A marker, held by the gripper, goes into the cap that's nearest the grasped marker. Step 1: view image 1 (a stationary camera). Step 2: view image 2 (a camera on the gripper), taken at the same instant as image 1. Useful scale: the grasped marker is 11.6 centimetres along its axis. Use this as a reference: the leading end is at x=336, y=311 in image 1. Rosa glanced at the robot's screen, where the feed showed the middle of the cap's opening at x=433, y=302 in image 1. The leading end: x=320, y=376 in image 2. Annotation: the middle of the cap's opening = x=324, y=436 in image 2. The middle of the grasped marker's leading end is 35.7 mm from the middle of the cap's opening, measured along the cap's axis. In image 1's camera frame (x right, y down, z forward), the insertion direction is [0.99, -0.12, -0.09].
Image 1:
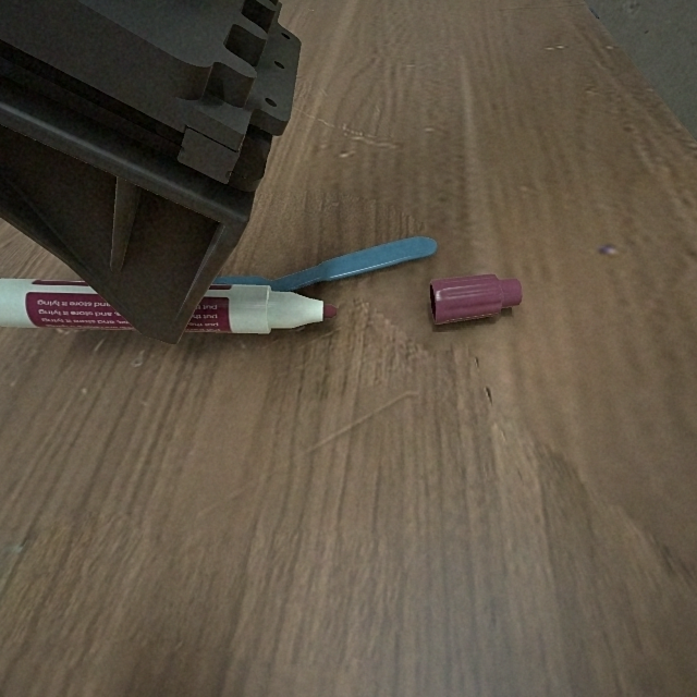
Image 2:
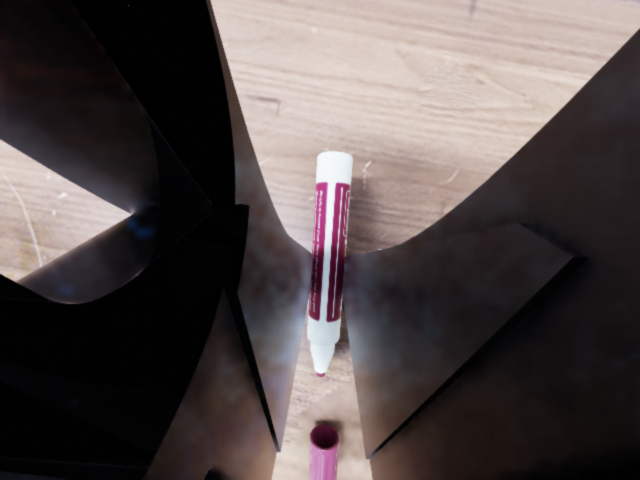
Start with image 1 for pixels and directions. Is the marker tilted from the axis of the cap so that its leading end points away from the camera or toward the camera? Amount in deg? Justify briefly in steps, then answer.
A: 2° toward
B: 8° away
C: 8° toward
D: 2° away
If it were straight, the marker would be seen about 96° from end-on
It's seen about 88° from end-on
Its back end leans 96 - 88 = 8° toward the camera, so its leading end points away from the camera
Answer: B

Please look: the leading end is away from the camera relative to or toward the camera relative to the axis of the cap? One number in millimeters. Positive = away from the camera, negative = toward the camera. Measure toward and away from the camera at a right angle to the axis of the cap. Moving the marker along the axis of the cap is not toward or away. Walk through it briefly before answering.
Image 1: leading end at x=336, y=311, cap at x=433, y=302
Image 2: leading end at x=320, y=376, cap at x=324, y=436
Let g be the gap along the axis, d the offset away from image 1's camera, and s the offset downward in image 1
s ≈ -1.2 mm
In image 1 it looks 34.6 mm out along the axis: 0.99 g + 0.11 d = 34.6
In image 2 it looks -4.1 mm across the axis (right is positive): 0.64 d - 0.76 s = -4.1
Solving: g = 35.8 mm, d = -7.8 mm
Answer: -7.8

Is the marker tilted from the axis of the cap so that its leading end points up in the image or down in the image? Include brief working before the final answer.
Leading end at x=336, y=311
50 mm back along its center line: x=196, y=307
If it were straight, that would be at x=205, y=328
The difference has a component of 20.8 px up in the image
At about 2.75 px/mm, that's 20.8 / 2.75 = 7.6 mm
Its back end leans asin(7.6 / 50) = 9° that way, so its leading end points down in the image
Answer: Down
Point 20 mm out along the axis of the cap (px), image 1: x=379, y=309
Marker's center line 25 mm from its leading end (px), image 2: x=323, y=334
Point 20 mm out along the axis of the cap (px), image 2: x=326, y=398
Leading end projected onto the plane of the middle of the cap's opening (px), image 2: x=316, y=446
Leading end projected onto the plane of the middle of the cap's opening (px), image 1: x=434, y=298
